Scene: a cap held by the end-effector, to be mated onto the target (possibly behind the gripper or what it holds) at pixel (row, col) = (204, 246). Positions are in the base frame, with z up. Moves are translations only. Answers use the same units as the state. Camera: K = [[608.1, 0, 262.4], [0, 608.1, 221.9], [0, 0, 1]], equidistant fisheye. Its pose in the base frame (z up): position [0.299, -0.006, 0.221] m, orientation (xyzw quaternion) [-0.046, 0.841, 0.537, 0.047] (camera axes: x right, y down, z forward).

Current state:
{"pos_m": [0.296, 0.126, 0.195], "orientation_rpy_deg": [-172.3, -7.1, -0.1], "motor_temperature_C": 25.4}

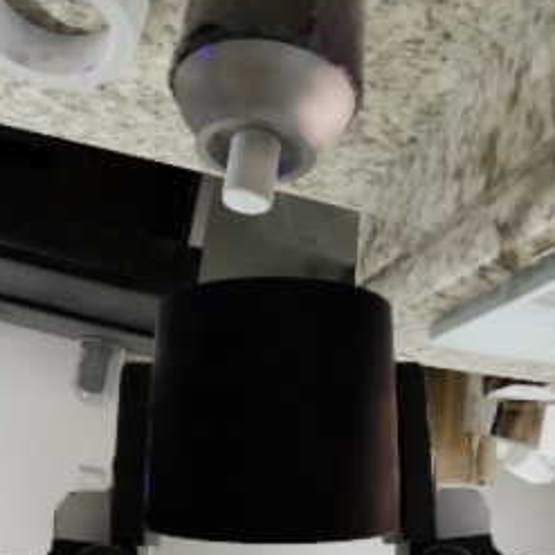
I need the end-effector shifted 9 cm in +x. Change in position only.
[0.090, 0.000, 0.000]
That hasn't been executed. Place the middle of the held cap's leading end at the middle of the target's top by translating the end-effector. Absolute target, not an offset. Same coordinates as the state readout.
[0.306, 0.125, 0.170]
